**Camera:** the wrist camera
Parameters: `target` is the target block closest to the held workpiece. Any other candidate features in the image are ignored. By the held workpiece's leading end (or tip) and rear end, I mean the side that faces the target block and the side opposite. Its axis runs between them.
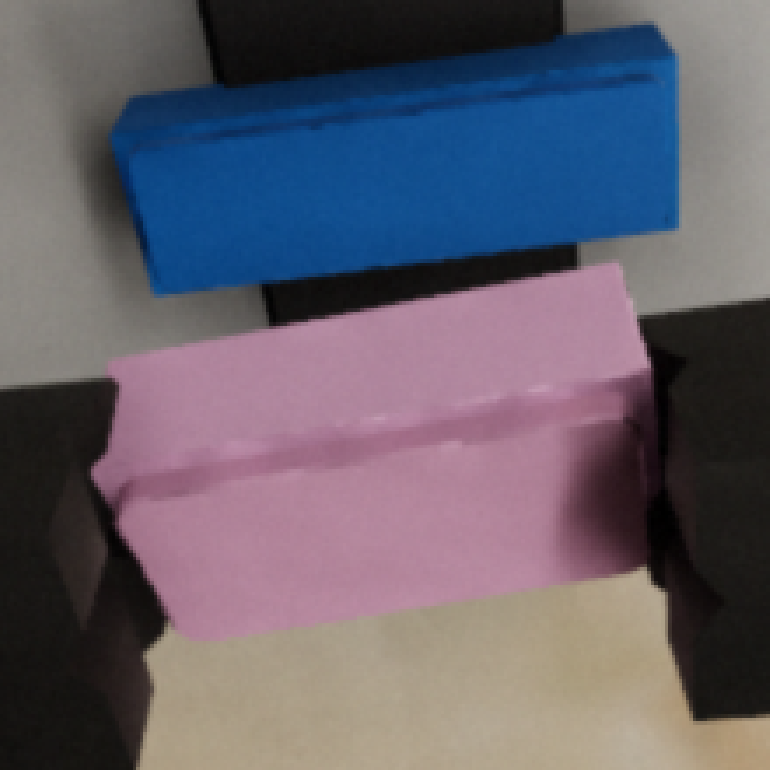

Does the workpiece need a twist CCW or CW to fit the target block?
It needs a 4° twist CW.
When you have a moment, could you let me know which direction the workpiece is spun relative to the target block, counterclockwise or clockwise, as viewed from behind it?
Counterclockwise
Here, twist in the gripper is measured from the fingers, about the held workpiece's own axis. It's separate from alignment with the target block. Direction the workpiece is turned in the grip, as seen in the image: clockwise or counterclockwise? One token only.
counterclockwise
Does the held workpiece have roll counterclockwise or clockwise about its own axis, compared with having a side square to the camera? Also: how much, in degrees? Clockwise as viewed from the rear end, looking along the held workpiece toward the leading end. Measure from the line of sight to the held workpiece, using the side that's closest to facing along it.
counterclockwise, 10°
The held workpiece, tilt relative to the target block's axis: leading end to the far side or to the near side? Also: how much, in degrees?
near side, 10°
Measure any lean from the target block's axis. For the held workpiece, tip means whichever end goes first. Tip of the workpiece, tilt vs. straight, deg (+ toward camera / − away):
10°
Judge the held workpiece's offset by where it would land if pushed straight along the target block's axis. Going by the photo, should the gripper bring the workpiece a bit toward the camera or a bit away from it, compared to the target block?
A bit toward the camera, 1.9 mm.
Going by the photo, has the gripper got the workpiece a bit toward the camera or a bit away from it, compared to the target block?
A bit away from the camera, 1.9 mm.
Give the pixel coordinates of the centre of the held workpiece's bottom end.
(384, 404)
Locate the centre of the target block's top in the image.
(401, 192)
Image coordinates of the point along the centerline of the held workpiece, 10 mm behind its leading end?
(390, 520)
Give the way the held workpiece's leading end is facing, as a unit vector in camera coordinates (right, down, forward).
[-0.04, -0.67, 0.74]
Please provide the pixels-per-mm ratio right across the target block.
11.7
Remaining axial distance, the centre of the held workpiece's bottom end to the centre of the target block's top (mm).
30.2 mm
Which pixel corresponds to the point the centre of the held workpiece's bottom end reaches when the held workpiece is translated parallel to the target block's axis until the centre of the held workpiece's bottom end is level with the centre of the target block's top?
(382, 213)
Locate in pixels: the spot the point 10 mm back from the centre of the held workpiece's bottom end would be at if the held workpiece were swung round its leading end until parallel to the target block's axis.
(385, 499)
